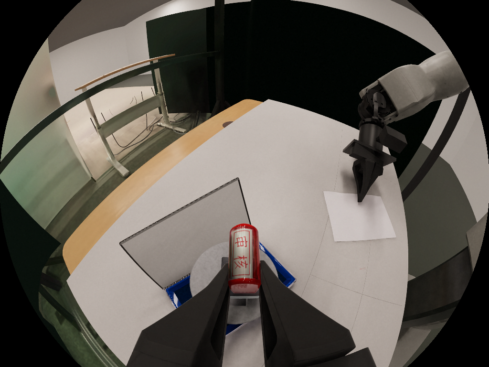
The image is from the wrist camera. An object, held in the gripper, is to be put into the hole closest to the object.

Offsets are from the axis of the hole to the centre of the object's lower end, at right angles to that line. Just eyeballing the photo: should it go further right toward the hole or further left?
It should go further left.
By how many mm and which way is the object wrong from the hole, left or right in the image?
9 mm right
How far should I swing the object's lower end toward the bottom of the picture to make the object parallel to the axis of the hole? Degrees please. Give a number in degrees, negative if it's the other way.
-2
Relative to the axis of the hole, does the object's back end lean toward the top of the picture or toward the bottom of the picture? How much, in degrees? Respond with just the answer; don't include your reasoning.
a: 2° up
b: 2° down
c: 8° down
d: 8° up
a
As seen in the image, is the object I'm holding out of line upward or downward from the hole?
upward
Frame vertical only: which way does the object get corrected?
Toward the bottom
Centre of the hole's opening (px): [233, 280]
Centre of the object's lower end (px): [244, 273]
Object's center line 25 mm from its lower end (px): [244, 265]
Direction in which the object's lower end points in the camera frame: [-0.01, 0.71, 0.71]
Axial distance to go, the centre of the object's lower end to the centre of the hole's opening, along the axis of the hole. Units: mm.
Can't tell exactly when looking along the axis: roughly 0 to 12 mm. A side view would settle it.
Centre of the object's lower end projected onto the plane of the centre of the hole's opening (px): [243, 275]
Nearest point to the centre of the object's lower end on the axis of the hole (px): [233, 279]
